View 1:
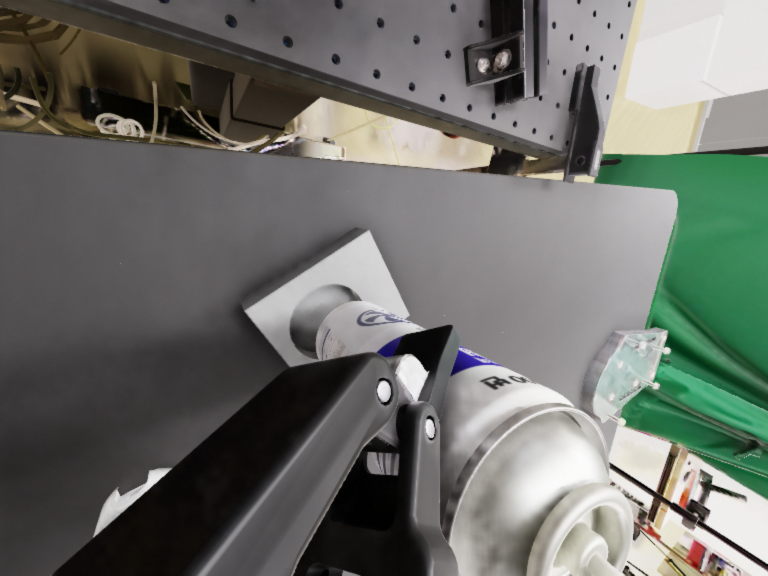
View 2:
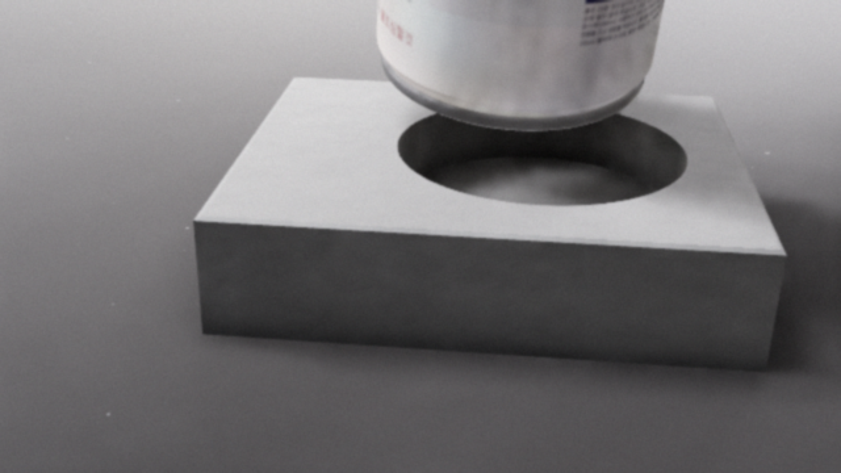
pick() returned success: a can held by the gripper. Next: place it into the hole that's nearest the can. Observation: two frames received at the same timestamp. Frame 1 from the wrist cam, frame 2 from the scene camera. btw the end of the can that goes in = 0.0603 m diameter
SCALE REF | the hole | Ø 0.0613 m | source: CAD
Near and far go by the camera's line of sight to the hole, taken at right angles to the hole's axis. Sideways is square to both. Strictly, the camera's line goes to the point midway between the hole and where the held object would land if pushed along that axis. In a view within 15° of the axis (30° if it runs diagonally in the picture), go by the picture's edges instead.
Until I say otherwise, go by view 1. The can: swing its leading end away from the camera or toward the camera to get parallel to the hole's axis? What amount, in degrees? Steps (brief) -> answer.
If it were straight, the can would be seen about 35° from end-on
It's seen about 23° from end-on
Its tail end leans 35 - 23 = 12° toward the camera, so its leading end points away from the camera
So: 12° toward
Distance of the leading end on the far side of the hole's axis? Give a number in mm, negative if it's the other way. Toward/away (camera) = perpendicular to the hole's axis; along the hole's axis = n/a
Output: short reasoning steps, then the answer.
View 1: leading end at (354, 338), hole at (329, 322)
View 2: leading end at (511, 63), hole at (540, 147)
Let g be the gap along the axis, d the offset away from view 1's camera, and s the offset downward in view 1
s ≈ -3.8 mm
In view 1 it looks 21.7 mm out along the axis: 0.5 g + 0.87 d + 0.01 s = 21.7
In view 2 it looks 18.2 mm out along the axis: 0.94 g + 0.34 d + 0.08 s = 18.2
Solving: g = 13.4 mm, d = 17.3 mm
So: 17.3
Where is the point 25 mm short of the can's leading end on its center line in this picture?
(364, 348)
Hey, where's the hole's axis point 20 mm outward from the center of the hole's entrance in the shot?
(340, 332)
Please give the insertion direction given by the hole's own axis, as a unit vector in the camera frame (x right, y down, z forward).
[-0.50, -0.25, 0.83]
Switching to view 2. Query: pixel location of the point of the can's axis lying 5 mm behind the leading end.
(514, 43)
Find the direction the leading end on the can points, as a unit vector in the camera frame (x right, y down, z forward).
[-0.04, 0.80, 0.60]
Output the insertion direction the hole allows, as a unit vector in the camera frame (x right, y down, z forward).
[-0.02, 0.90, 0.43]
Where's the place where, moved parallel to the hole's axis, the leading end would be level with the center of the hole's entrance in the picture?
(508, 121)
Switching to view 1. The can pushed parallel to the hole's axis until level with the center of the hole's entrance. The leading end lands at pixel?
(347, 332)
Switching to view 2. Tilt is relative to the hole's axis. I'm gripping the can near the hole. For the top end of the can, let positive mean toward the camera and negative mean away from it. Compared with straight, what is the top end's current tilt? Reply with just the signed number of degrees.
11
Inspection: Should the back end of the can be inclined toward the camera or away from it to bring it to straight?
The back end should be inclined 11° away from the camera.
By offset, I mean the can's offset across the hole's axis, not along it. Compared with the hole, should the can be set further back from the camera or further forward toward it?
Further forward
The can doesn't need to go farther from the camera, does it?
No, it doesn't.
